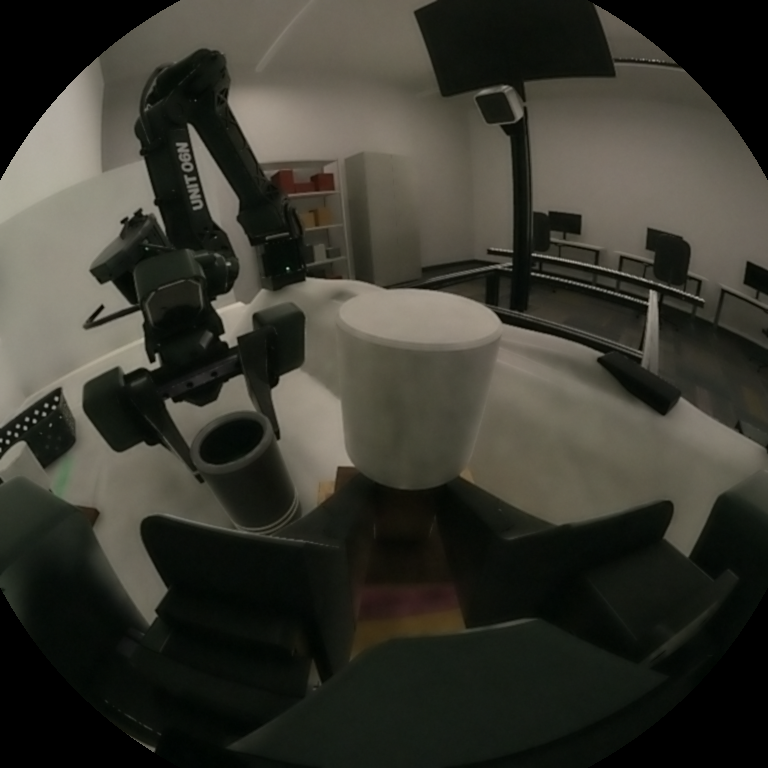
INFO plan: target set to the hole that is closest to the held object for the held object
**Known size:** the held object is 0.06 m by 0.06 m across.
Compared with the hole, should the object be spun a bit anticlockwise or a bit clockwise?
anticlockwise
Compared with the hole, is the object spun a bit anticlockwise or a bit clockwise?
clockwise
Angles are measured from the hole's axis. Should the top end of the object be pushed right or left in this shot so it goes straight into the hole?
Left.
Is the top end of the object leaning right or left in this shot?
Right.
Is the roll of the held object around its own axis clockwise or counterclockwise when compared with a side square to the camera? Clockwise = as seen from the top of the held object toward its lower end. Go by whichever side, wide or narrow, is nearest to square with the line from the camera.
Counterclockwise
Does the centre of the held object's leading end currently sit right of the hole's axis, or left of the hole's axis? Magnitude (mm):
1 mm right
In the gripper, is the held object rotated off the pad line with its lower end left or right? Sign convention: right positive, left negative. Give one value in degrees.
0
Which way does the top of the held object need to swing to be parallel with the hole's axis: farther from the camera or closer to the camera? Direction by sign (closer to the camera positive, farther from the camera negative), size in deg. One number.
-2
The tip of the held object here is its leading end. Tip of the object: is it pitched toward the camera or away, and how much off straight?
Away, 2°
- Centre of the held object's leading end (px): [400, 527]
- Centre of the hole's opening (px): [399, 544]
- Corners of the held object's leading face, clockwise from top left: [338, 475], [455, 474], [477, 584], [324, 587]
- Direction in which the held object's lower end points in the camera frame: [-0.02, 0.84, 0.54]
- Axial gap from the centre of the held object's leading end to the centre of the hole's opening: 18 mm
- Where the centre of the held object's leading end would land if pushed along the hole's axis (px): [401, 545]
